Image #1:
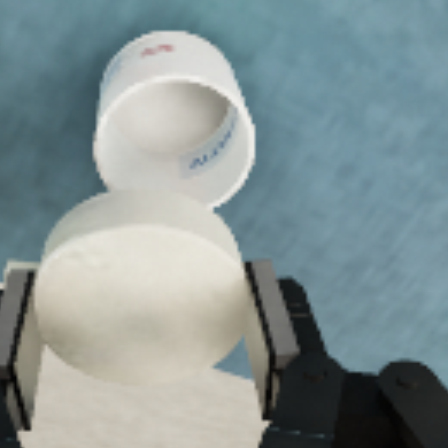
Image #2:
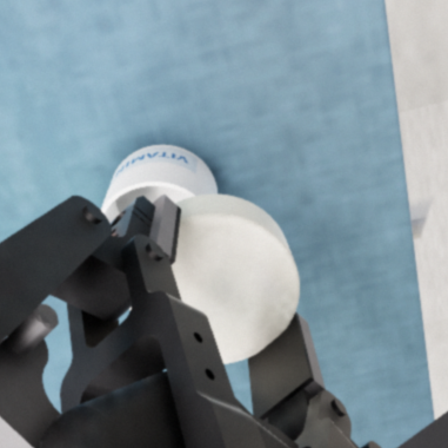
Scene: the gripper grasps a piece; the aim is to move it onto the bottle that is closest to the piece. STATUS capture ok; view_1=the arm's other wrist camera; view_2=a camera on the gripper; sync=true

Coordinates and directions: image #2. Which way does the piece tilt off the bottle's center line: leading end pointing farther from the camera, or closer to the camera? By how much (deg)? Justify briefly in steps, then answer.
Leading end at [213, 265]
10 mm back along its center line: [213, 280]
If it were straight, that would be at [213, 280]
The difference has a component of 0.5 px closer to the camera
At about 2.66 px/mm, that's 0.5 / 2.66 = 0.2 mm
Its tail end leans asin(0.2 / 10) = 1° that way, so its leading end points farther from the camera
So: Farther, 1 deg

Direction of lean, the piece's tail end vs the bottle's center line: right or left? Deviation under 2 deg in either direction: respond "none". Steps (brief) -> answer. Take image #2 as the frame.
Leading end at [213, 265]
10 mm back along its center line: [213, 280]
If it were straight, that would be at [213, 280]
The difference has a component of 0.4 px right
At about 3.05 px/mm, that's 0.4 / 3.05 = 0.1 mm
Its tail end leans asin(0.1 / 10) = 1° that way, so its leading end points left
So: none

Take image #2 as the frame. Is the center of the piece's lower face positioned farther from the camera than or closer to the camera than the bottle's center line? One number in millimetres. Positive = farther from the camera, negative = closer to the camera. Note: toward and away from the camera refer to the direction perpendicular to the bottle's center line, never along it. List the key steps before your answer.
Image #2: leading end at [213, 265], bottle at [156, 238]
Image #1: leading end at [141, 269], bottle at [175, 150]
Let g be the gap along the axis, d the offset away from image #2's camera, and s the offset to the right in image #2
s ≈ 21.6 mm
In image #2 it looks 5.6 mm out along the axis: 0.46 g + 0.88 d - 0.09 s = 5.6
In image #1 it looks 31.4 mm out along the axis: 0.45 g - 0.74 d + 0.51 s = 31.4
Solving: g = 31.9 mm, d = -8.1 mm
So: -8.1
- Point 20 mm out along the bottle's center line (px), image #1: [179, 182]
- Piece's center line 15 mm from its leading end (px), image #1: [141, 305]
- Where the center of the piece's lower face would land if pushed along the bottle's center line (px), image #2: [212, 224]
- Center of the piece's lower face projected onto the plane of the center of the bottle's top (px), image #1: [140, 208]
